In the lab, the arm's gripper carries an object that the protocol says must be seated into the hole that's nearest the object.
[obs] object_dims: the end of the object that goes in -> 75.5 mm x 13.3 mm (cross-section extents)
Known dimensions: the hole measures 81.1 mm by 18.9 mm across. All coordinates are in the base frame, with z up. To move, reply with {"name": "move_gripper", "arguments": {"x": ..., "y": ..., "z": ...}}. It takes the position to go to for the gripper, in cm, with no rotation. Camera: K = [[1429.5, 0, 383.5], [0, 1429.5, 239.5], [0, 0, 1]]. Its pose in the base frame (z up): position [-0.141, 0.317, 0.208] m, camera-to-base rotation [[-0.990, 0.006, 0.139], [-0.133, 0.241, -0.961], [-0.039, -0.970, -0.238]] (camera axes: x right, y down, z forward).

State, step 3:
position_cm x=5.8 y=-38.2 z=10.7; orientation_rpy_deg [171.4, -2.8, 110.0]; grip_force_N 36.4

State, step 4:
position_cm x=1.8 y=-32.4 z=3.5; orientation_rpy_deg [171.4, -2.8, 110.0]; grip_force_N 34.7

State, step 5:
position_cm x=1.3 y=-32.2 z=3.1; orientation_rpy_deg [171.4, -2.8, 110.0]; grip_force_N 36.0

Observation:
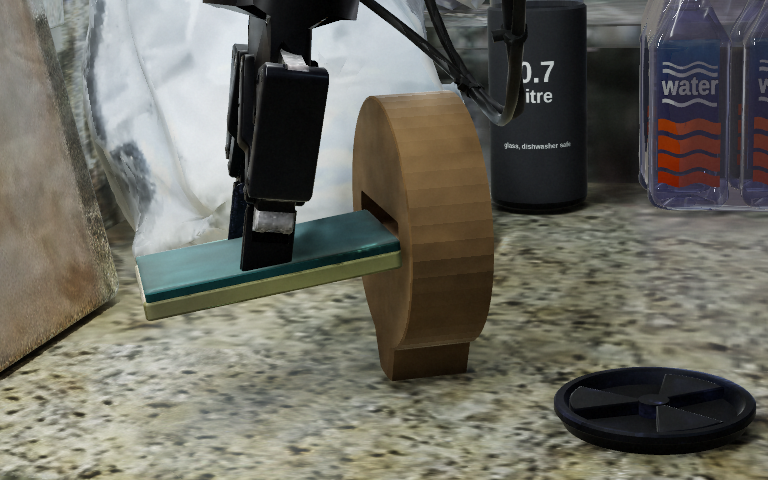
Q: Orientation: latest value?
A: [171.4, -2.8, 110.0]

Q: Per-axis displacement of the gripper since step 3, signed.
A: x=-4.5 y=6.0 z=-7.6

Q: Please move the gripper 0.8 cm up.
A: {"name": "move_gripper", "arguments": {"x": 1.3, "y": -32.2, "z": 3.9}}
